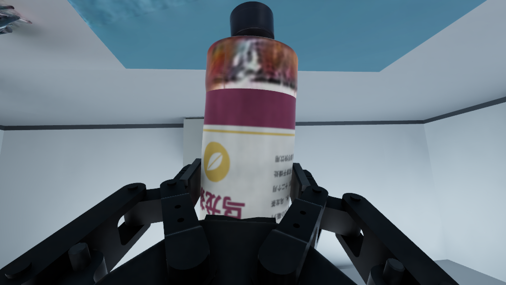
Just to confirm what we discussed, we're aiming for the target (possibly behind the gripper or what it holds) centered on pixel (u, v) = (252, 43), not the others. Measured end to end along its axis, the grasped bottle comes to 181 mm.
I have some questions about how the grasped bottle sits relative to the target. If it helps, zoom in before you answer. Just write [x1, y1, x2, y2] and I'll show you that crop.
[120, 0, 360, 240]
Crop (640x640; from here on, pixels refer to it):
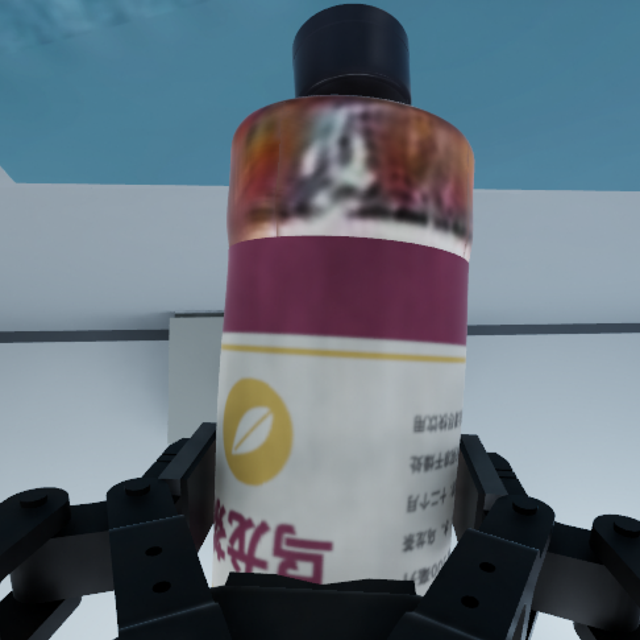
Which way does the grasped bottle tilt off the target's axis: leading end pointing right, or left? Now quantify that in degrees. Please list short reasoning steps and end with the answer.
Leading end at x=353, y=143
50 mm back along its center line: x=343, y=332
If it were straight, that would be at x=361, y=326
The difference has a component of 19.4 px left
At about 3.84 px/mm, that's 19.4 / 3.84 = 5.1 mm
Its rear end leans asin(5.1 / 50) = 6° that way, so its leading end points right
Answer: right, 6°
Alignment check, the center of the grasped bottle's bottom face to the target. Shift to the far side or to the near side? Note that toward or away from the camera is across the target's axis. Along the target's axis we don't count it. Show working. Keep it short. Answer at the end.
Leading end at x=353, y=143, target at x=353, y=115
Gap along the axis ≈ 5.8 mm
Pushed straight on, it lands at x=352, y=123
Its miss has a component of 7.3 px to the far side
Scale that way ≈ 2.43 px/mm
Offset = 7.3 / 2.43 = 3.0 mm
Answer: near side
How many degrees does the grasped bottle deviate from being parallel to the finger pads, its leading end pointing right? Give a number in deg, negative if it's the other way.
1
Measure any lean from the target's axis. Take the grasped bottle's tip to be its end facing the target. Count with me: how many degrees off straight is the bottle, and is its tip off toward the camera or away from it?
12 degrees, toward the camera.
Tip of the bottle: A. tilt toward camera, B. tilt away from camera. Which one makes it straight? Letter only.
B
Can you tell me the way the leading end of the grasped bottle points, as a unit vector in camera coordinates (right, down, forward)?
[0.06, -1.00, -0.06]
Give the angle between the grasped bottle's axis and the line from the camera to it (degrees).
69°
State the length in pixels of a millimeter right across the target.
3.8
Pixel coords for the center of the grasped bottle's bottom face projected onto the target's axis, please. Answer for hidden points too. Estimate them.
x=354, y=136
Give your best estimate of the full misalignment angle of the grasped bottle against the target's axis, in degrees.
13°
